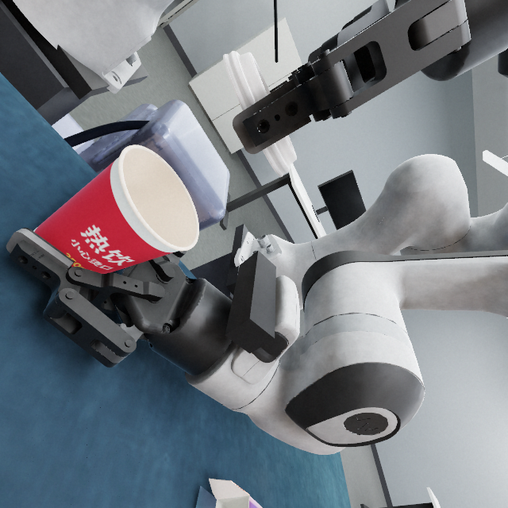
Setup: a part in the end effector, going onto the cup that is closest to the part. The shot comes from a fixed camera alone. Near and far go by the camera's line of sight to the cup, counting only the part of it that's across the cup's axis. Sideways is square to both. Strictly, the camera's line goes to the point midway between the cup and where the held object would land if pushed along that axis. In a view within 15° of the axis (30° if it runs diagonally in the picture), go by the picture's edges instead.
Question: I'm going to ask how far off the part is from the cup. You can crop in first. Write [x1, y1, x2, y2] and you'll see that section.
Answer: [40, 0, 310, 270]
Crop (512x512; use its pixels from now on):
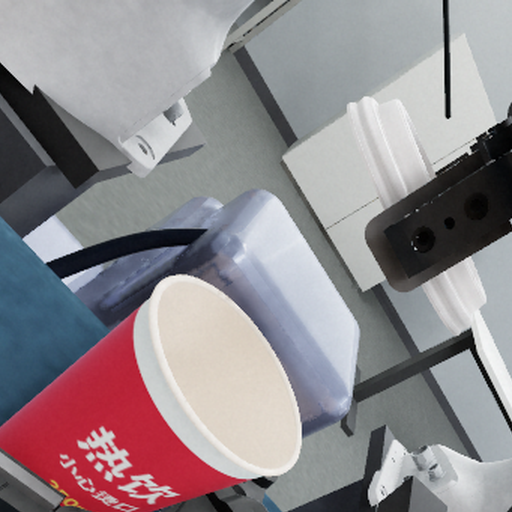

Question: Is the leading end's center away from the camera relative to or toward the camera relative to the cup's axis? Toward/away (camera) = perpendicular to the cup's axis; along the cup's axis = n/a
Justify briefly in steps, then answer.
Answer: Leading end at [408, 228], cup at [239, 375]
Gap along the axis ≈ 76.3 mm
Pushed straight on, it lands at [240, 325]
Its miss has a component of 27.6 px away from the camera
Scale that way ≈ 1.17 px/mm
Offset = 27.6 / 1.17 = 23.6 mm
Answer: Away
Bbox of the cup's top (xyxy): [152, 274, 303, 473]
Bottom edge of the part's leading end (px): [457, 334]
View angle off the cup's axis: 62 degrees
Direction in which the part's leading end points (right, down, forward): [-0.88, 0.37, 0.29]
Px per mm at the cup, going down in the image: 2.8
